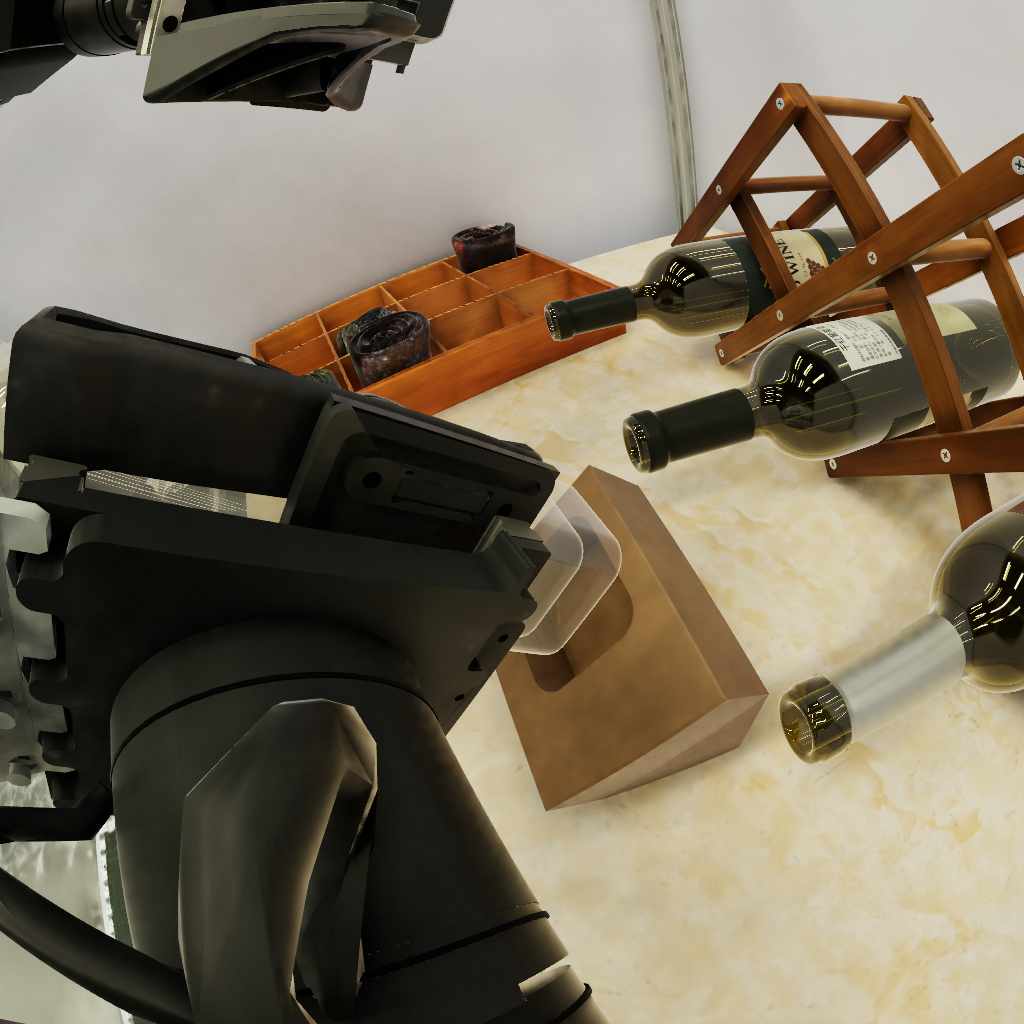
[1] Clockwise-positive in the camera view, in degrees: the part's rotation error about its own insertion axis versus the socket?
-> -10°

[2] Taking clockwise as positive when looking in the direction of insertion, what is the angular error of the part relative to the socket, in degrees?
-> -10°

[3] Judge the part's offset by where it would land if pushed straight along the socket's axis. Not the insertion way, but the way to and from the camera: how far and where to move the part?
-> 2 mm farther from the camera

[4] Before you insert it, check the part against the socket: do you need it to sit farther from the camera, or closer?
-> Farther

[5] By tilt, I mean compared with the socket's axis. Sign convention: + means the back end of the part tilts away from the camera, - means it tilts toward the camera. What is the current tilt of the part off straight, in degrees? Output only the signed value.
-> +4

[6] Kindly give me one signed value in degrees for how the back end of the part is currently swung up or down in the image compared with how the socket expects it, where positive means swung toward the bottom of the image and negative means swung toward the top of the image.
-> -2°

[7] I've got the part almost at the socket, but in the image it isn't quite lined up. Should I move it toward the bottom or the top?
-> bottom

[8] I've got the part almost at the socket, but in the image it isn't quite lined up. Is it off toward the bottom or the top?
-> top

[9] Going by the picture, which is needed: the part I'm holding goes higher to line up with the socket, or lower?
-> lower
